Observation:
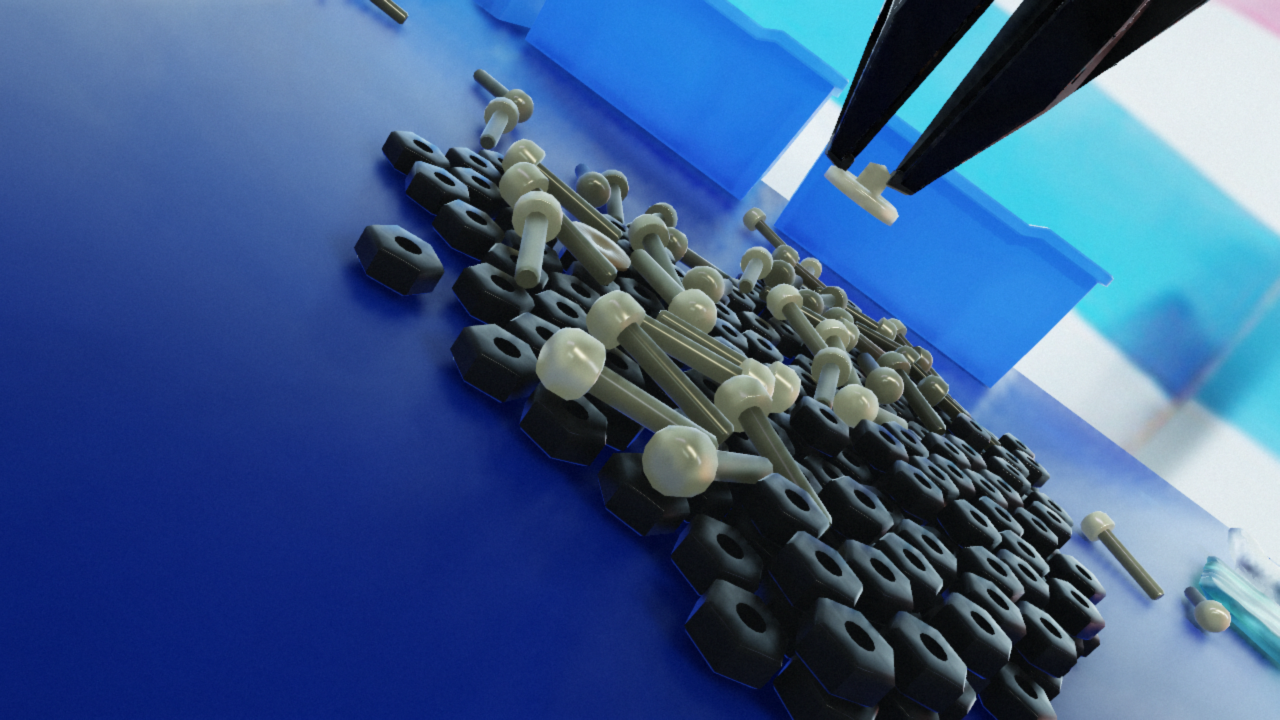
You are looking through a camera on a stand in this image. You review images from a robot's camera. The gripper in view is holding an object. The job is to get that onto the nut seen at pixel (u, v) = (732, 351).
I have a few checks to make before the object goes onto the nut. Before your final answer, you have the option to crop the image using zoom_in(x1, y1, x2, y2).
zoom_in(680, 140, 980, 440)
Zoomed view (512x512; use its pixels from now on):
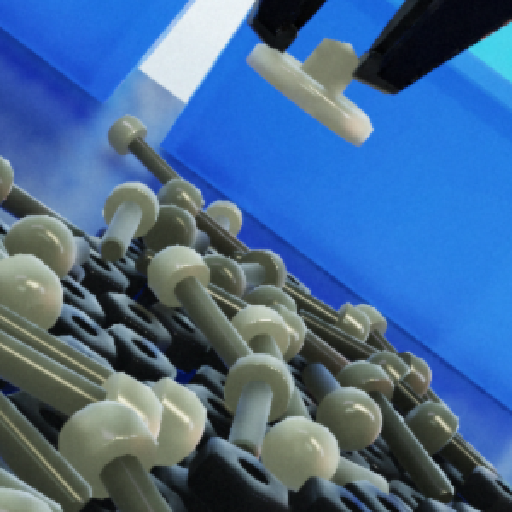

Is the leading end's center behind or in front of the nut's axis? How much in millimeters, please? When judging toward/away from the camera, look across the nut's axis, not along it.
behind, 5 mm

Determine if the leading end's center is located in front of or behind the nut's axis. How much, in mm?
behind, 5 mm

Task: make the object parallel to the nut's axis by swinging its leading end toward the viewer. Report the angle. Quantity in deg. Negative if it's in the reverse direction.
1

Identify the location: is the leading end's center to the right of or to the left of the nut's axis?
right
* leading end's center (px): [302, 103]
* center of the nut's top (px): [89, 361]
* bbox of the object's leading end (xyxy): [245, 59, 360, 147]
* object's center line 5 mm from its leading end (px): [343, 52]
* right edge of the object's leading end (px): [360, 147]
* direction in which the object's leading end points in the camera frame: [-0.57, 0.75, 0.34]
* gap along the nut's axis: 26 mm
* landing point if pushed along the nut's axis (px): [105, 352]
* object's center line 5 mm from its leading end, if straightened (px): [343, 51]
